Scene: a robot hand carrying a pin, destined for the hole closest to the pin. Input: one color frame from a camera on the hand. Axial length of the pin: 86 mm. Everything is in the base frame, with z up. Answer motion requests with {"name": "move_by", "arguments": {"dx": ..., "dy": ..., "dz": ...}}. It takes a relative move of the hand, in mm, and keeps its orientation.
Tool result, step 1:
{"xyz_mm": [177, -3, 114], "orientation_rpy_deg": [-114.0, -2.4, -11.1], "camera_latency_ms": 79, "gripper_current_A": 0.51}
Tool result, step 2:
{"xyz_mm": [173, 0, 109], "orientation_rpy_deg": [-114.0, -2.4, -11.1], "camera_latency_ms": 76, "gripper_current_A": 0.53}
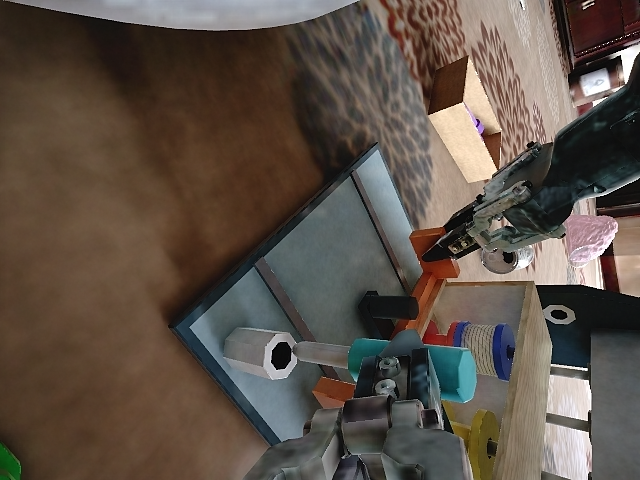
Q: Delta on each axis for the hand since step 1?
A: [-4, 3, -5]
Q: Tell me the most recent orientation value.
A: [-114.0, -2.4, -11.1]
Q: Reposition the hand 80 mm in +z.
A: {"name": "move_by", "arguments": {"dx": 0, "dy": 0, "dz": 80}}
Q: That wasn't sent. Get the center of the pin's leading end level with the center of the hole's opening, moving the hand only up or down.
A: {"name": "move_by", "arguments": {"dx": 0, "dy": 0, "dz": -3}}
